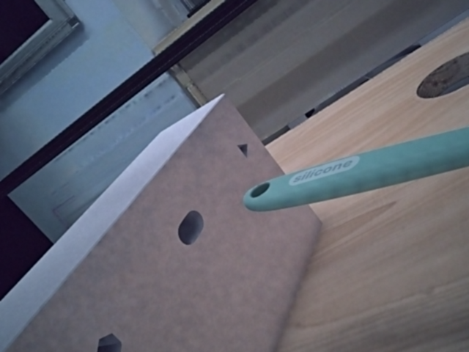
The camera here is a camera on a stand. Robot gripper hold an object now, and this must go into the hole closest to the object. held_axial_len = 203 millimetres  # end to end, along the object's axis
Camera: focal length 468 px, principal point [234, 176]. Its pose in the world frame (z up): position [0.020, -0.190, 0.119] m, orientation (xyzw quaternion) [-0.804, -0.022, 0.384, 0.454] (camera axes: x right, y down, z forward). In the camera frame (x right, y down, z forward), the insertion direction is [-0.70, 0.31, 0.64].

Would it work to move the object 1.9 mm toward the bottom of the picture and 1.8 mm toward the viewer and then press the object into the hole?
Not yet. Tilt the object's back end 6° toward the top of the picture and 2° toward the viewer, pivoting on its leading end. Then make that move, and guide it straight in.

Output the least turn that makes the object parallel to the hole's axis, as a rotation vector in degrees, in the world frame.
[0, -6, 1]

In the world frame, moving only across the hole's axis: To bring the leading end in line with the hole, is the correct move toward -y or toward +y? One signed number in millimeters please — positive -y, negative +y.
2.5

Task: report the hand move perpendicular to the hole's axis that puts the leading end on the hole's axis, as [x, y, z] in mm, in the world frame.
[0.0, -2.5, -0.9]

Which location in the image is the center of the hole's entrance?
[191, 227]

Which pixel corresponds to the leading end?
[246, 200]

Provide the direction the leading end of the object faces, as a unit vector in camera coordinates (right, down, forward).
[-0.76, 0.22, 0.61]

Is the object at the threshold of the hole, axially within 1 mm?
no

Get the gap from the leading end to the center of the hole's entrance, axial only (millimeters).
28.5

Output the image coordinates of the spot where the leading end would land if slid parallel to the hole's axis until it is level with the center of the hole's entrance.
[192, 221]
